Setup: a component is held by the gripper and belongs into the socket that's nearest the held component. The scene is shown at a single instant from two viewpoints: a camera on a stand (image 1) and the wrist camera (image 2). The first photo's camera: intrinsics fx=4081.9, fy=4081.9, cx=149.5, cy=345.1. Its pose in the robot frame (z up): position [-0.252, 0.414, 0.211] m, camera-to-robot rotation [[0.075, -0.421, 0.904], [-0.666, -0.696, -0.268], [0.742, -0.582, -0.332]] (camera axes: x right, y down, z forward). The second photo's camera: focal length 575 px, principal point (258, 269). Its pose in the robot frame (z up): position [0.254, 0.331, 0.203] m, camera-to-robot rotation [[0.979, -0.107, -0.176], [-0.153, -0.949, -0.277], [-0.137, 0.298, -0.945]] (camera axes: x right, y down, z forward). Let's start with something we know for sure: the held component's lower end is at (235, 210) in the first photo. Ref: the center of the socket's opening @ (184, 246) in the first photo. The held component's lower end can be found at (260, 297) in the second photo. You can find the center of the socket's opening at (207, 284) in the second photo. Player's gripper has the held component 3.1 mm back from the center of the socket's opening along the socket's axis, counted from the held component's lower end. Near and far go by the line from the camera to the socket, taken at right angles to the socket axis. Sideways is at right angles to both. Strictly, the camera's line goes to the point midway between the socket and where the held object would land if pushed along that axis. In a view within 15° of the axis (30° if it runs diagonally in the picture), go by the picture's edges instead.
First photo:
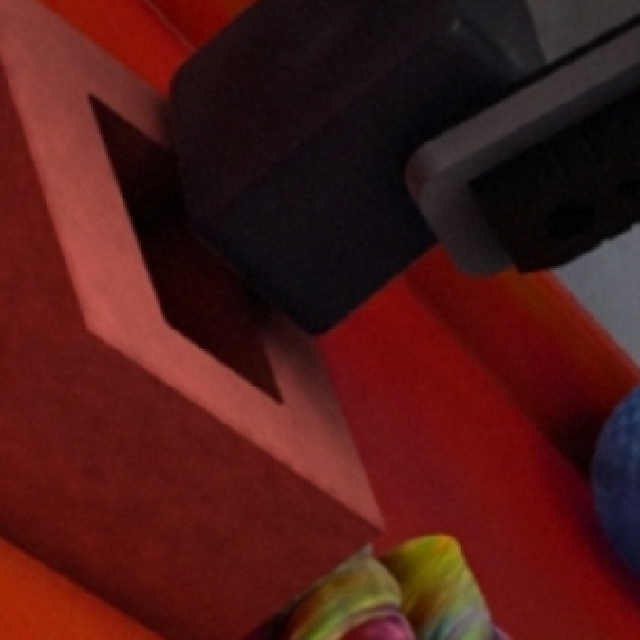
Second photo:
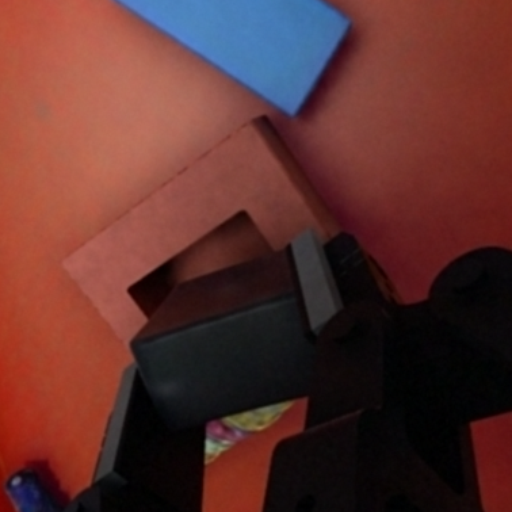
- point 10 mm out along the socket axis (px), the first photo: (245, 198)
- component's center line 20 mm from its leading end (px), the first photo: (351, 112)
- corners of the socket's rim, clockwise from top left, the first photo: (85, 89), (203, 177), (287, 409), (165, 323)
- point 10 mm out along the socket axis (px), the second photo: (198, 296)
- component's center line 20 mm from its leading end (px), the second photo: (250, 324)
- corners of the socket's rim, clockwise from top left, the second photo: (124, 289), (243, 207), (294, 278), (174, 353)
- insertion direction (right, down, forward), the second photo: [0.14, -0.30, 0.94]
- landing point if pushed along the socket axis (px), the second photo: (261, 294)
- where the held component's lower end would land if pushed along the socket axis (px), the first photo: (216, 225)
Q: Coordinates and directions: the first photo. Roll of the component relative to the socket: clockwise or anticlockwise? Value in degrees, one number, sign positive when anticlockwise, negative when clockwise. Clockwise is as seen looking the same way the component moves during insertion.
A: -15
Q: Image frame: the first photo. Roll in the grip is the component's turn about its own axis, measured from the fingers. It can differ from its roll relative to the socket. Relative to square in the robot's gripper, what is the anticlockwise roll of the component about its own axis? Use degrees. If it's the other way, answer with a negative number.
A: -19
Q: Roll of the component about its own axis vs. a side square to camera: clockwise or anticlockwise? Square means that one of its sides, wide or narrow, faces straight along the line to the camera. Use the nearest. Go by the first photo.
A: anticlockwise
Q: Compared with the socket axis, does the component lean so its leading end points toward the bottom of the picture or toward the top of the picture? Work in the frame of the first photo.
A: down
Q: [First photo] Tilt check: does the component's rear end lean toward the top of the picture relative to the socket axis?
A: yes
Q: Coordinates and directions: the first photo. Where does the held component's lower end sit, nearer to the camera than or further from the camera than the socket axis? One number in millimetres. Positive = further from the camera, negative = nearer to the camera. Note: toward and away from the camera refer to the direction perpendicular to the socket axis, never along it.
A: 15.8
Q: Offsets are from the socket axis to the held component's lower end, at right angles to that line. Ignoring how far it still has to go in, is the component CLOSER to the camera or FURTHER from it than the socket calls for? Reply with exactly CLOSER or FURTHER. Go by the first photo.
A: FURTHER
